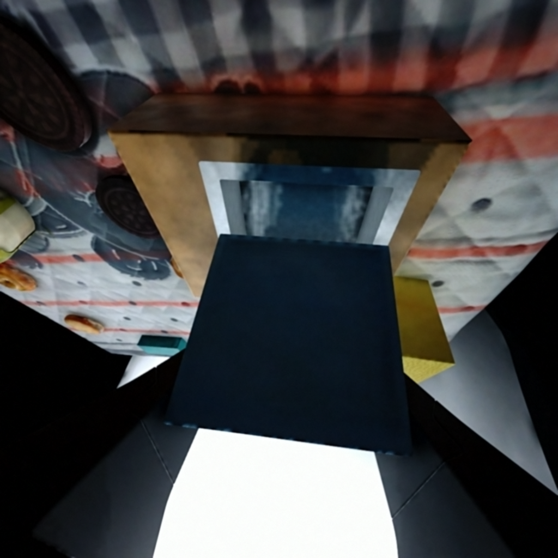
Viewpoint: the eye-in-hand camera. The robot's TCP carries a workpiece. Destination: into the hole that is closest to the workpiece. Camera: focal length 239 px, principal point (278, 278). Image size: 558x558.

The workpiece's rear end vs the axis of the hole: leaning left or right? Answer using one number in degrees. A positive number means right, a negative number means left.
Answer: 0
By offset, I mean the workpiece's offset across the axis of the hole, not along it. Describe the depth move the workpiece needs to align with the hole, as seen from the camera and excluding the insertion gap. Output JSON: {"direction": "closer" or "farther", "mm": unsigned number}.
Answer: {"direction": "closer", "mm": 11.9}
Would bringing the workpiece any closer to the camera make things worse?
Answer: No
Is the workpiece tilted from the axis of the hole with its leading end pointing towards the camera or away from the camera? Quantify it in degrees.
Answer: towards, 10 deg
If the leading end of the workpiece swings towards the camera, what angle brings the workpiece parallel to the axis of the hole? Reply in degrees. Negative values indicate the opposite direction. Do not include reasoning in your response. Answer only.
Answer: -10
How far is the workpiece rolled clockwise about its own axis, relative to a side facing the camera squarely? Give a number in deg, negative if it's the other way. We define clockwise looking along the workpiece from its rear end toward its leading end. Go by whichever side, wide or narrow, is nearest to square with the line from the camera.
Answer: 0
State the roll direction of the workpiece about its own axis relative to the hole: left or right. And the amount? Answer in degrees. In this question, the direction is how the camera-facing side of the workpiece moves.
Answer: 0 deg
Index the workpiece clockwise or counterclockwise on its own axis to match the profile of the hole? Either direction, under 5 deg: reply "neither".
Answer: neither
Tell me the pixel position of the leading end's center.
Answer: (297, 279)
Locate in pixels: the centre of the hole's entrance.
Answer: (298, 247)
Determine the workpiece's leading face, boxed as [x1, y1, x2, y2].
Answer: [216, 231, 390, 309]
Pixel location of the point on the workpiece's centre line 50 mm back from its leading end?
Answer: (286, 398)
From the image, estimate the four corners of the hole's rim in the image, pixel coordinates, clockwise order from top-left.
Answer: (216, 179), (395, 187), (353, 292), (240, 283)
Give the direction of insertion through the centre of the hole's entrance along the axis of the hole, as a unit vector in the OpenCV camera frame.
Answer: [0.12, -0.78, 0.62]
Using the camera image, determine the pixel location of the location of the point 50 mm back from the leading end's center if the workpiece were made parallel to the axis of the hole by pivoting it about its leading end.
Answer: (287, 395)
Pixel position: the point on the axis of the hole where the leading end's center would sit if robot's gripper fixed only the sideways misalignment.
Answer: (297, 261)
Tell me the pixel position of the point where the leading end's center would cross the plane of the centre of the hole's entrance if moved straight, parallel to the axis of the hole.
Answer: (298, 265)
